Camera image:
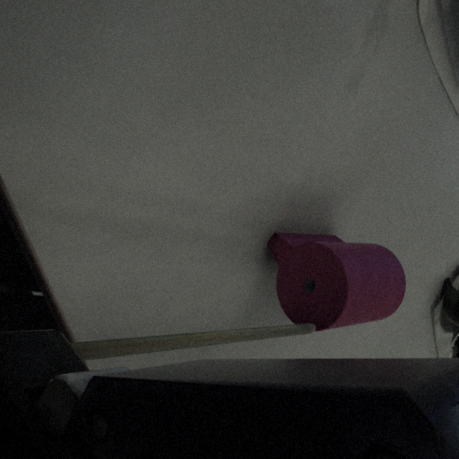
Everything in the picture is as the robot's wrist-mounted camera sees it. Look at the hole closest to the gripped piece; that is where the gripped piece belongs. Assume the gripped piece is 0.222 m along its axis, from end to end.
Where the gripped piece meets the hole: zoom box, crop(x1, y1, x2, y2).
crop(210, 260, 360, 410)
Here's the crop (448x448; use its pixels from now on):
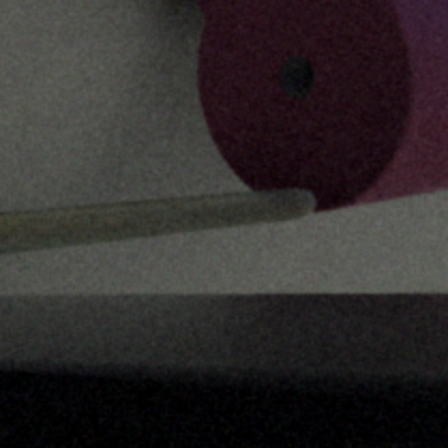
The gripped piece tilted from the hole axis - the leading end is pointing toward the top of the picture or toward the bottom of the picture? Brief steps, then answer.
Leading end at (307, 202)
50 mm back along its center line: (93, 223)
If it were straight, that would be at (72, 242)
The difference has a component of 16.9 px toward the top of the picture
At about 8.02 px/mm, that's 16.9 / 8.02 = 2.1 mm
Its tail end leans asin(2.1 / 50) = 2° that way, so its leading end points toward the bottom of the picture
=> down
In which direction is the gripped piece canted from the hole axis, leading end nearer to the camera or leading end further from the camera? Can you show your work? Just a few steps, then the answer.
Leading end at (307, 202)
50 mm back along its center line: (93, 223)
If it were straight, that would be at (72, 242)
The difference has a component of 22.4 px nearer to the camera
At about 5.47 px/mm, that's 22.4 / 5.47 = 4.1 mm
Its tail end leans asin(4.1 / 50) = 5° that way, so its leading end points further from the camera
=> further
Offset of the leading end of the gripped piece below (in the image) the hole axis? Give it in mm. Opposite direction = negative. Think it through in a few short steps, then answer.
Leading end at (307, 202), hole at (297, 77)
Gap along the axis ≈ 0.8 mm
Pushed straight in, it lands at (310, 201)
Its miss has a component of 125.1 px toward the bottom of the picture
Scale that way ≈ 6.65 px/mm
Offset = 125.1 / 6.65 = 18.8 mm
=> 18.8
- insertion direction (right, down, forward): [0.72, 0.03, 0.69]
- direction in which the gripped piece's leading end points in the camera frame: [0.67, 0.09, 0.74]
